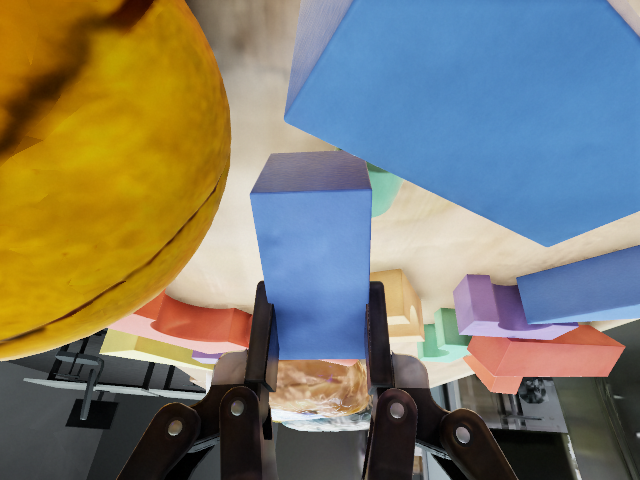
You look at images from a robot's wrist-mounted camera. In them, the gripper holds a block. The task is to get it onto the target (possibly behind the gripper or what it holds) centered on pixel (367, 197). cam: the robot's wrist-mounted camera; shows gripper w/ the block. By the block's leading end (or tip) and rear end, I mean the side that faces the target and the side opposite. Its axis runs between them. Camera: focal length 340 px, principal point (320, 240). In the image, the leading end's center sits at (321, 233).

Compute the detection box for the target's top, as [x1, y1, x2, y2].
[350, 173, 389, 218]

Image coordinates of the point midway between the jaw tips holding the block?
(321, 287)

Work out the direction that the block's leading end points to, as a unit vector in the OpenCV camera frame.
[0.04, -0.53, 0.85]

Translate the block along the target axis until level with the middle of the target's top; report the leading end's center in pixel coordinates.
(323, 194)

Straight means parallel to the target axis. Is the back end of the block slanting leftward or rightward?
It slants rightward.

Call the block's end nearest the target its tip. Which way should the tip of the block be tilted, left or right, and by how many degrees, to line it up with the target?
Right, 2 degrees

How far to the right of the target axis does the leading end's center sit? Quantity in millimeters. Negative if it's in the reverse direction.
-21

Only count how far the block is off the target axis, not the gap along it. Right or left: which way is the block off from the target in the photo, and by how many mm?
Left, 21 mm

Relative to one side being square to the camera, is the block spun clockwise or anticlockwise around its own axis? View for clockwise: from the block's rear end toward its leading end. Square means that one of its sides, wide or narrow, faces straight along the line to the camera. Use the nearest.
anticlockwise

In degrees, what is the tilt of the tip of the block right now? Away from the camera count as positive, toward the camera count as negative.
+27°

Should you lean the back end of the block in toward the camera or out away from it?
away

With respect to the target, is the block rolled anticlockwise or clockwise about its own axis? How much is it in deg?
anticlockwise, 10 deg

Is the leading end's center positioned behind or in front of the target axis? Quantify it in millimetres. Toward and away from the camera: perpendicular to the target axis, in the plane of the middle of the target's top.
in front, 2 mm
